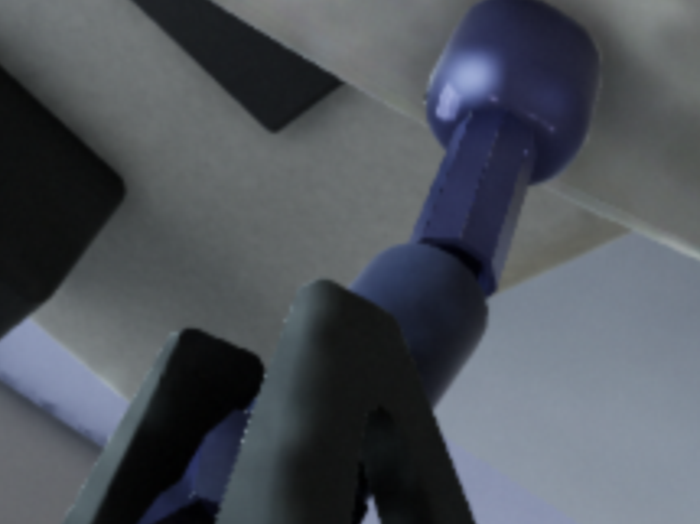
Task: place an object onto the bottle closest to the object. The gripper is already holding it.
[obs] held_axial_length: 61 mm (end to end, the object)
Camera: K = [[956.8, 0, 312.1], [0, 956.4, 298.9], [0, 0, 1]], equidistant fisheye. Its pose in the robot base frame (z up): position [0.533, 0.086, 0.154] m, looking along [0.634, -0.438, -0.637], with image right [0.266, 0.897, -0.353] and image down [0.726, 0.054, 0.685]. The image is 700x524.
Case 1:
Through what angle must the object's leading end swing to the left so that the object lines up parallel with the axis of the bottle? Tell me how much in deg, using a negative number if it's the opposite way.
9

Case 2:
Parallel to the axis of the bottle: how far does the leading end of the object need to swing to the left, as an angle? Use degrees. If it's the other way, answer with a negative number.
9

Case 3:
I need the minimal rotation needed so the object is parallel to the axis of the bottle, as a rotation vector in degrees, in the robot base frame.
[-4, 14, 0]

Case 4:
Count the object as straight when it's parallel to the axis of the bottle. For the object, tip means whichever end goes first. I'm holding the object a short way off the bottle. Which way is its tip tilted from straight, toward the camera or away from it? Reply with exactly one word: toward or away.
away

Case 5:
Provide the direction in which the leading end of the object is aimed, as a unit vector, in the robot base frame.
[0.23, 0.07, -0.97]

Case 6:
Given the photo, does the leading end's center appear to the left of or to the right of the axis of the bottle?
Left

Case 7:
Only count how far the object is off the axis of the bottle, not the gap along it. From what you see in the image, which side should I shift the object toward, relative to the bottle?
The right

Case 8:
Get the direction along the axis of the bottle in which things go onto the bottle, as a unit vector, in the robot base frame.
[0.00, 0.00, -1.00]
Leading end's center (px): [424, 303]
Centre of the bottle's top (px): [448, 274]
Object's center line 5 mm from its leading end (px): [411, 320]
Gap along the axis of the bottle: 1.0 cm
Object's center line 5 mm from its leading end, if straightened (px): [415, 326]
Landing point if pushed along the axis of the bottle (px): [441, 260]
